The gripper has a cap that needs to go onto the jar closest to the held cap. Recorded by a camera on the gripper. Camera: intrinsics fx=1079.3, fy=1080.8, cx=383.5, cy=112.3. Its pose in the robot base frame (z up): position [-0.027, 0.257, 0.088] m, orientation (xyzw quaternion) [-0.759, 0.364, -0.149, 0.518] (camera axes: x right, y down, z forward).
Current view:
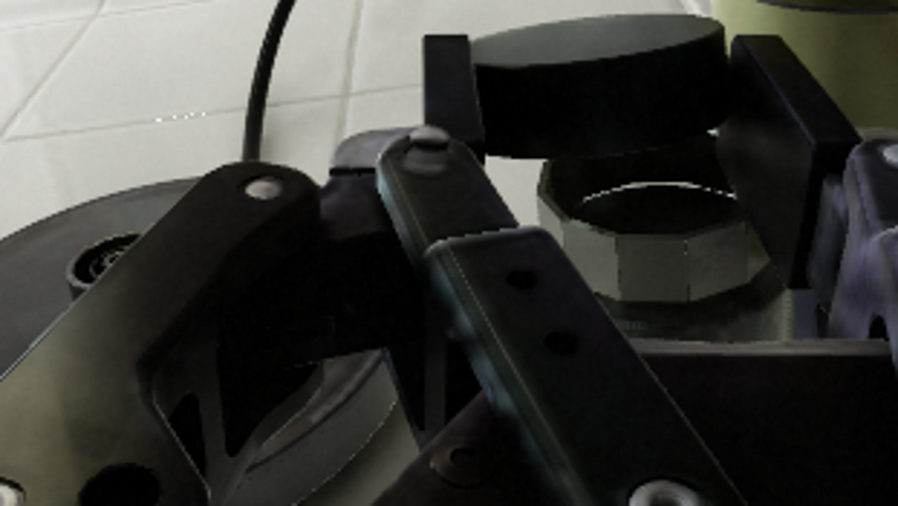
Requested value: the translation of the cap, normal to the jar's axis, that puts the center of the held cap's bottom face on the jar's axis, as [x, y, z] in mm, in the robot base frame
[4.0, -9.3, 0.0]
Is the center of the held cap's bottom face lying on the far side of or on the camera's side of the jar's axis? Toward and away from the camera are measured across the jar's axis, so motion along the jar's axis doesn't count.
Far side
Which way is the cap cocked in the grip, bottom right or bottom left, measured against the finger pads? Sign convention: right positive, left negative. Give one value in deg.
8
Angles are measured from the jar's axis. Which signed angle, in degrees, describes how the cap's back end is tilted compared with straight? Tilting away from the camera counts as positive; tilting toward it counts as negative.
+13°
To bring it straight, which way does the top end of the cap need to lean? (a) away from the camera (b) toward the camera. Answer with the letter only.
b
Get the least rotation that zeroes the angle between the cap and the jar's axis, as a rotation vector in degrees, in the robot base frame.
[9, -9, 0]
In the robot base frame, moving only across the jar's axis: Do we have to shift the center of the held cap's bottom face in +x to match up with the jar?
Yes
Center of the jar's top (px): [655, 176]
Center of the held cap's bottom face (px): [589, 123]
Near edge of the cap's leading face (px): [586, 161]
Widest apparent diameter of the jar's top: 241 px
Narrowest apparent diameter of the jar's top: 116 px
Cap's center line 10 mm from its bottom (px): [582, 63]
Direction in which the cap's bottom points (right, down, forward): [0.14, 0.97, 0.21]
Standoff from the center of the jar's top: 9.3 mm
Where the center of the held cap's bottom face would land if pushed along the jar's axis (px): [593, 173]
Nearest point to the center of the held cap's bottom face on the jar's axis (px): [652, 125]
